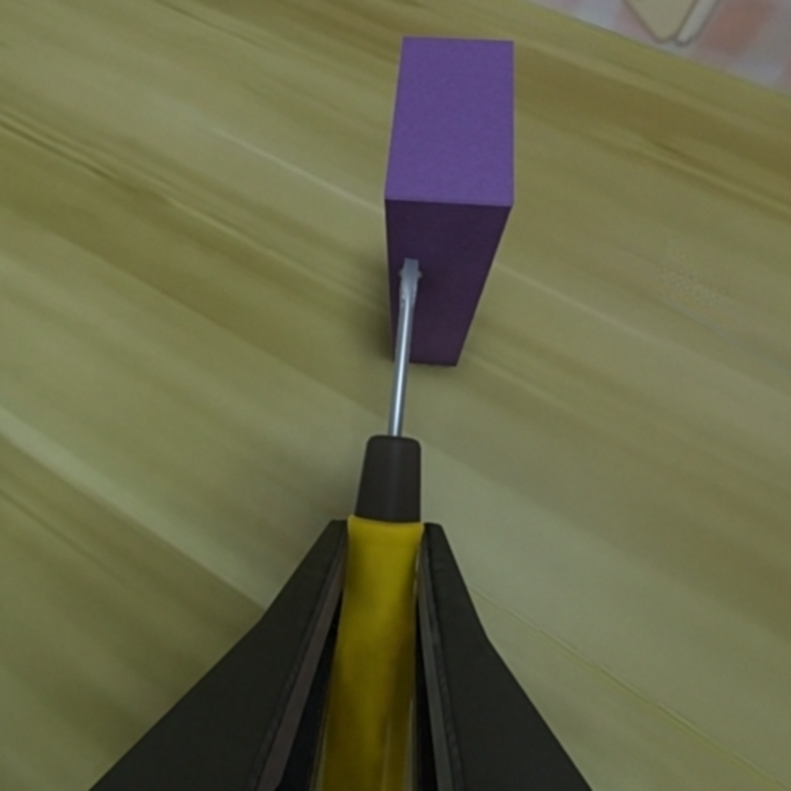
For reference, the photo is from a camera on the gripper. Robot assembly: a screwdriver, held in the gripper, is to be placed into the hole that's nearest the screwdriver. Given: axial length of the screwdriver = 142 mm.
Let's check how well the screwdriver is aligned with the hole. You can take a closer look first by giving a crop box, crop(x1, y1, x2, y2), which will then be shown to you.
crop(300, 180, 500, 380)
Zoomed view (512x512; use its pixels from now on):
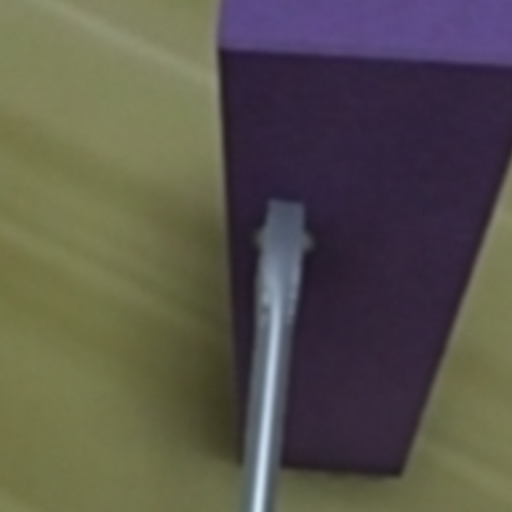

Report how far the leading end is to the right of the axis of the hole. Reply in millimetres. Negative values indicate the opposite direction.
0.0

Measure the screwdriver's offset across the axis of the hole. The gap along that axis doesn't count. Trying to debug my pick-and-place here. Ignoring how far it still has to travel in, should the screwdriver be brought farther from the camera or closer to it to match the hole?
Farther

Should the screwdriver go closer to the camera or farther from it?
Farther

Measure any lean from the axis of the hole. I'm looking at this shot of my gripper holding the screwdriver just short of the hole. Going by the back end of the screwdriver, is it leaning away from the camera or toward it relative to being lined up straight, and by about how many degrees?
Away from the camera, 8°
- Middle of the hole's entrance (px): [282, 240]
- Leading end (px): [286, 203]
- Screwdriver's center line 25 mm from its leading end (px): [263, 445]
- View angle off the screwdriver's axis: 62 deg
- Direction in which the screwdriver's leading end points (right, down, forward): [0.10, -0.98, 0.16]
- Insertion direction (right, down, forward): [0.09, -0.95, 0.30]
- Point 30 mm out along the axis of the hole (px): [259, 503]

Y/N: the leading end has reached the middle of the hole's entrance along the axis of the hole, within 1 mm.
Yes
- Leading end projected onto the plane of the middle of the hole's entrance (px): [286, 198]
